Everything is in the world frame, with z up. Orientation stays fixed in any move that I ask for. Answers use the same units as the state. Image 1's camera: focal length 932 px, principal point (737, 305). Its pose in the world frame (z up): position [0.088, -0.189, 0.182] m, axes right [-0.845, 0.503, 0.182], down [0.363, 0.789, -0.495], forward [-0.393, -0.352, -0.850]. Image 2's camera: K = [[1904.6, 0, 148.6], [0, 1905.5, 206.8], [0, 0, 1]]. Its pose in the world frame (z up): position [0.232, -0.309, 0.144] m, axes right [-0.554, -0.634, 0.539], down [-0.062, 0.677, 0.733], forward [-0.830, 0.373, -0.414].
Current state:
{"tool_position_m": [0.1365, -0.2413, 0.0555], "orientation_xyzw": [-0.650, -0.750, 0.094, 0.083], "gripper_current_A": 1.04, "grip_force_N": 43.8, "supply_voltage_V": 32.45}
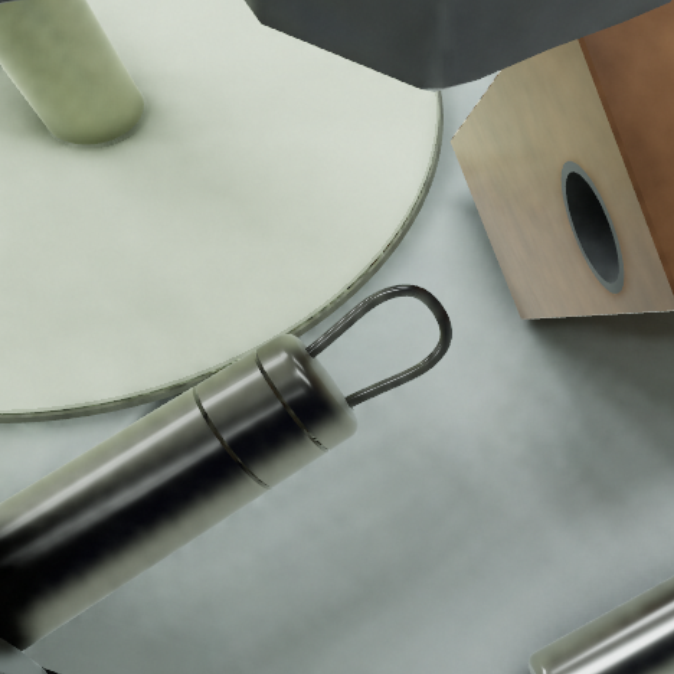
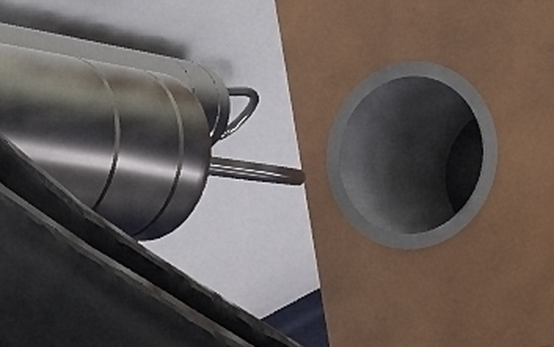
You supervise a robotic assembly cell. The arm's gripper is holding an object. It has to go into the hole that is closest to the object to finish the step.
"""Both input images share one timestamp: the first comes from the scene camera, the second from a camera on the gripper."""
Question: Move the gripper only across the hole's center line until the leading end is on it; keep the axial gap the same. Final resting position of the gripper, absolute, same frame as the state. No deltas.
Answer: [0.1365, -0.2456, 0.0540]
